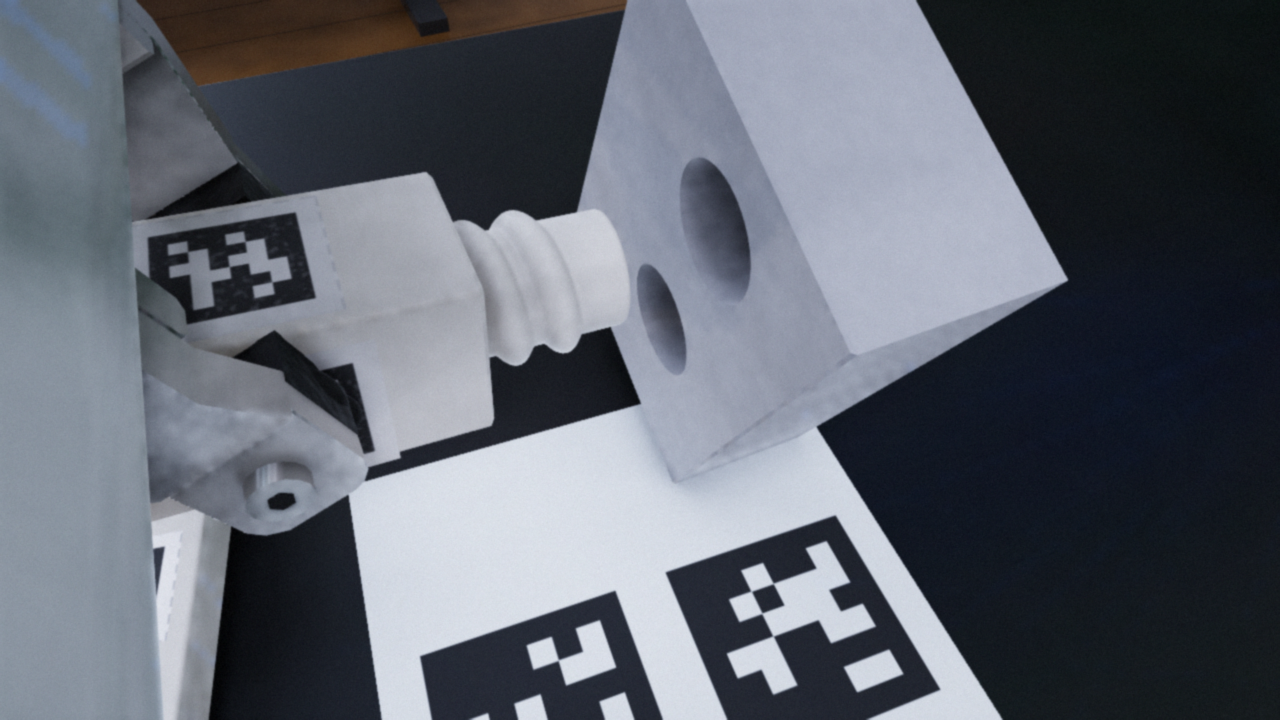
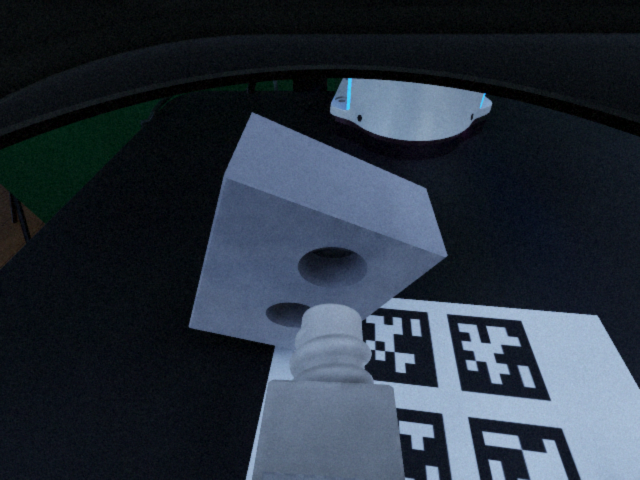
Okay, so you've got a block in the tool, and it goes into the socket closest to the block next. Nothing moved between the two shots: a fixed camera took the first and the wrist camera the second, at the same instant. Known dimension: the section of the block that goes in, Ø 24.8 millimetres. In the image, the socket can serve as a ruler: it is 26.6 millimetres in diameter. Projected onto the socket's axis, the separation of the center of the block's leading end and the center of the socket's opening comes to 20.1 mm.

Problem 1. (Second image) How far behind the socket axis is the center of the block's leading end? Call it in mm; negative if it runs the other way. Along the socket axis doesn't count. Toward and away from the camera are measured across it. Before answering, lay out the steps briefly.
The second image: leading end at (331, 319), socket at (332, 269)
The first image: leading end at (608, 267), socket at (712, 232)
Let g be the gap along the axis, d the offset away from the second image's camera, and s the offset to the right in the second image
s ≈ 0.1 mm
In the second image it looks 16.8 mm out along the axis: 0.81 g + 0.58 d = 16.8
In the first image it looks 0.7 mm across the axis (down is positive): 0.72 d + 0.69 s = 0.7
Solving: g = 20.1 mm, d = 0.9 mm
Answer: +0.9
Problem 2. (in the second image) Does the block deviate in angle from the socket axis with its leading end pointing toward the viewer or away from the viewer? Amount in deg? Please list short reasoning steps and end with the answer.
Leading end at (331, 319)
30 mm back along its center line: (329, 421)
If it were straight, that would be at (329, 423)
The difference has a component of 1.5 px toward the viewer
At about 0.68 px/mm, that's 1.5 / 0.68 = 2.2 mm
Its back end leans asin(2.2 / 30) = 4° that way, so its leading end points away from the viewer
Answer: away, 4 deg
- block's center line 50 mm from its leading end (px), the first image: (301, 336)
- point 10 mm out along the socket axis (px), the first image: (661, 247)
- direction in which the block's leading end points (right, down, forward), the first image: [0.91, -0.25, 0.33]
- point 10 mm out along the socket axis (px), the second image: (331, 292)
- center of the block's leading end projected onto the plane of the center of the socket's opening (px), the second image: (332, 270)
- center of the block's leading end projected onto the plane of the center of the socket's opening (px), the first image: (712, 236)
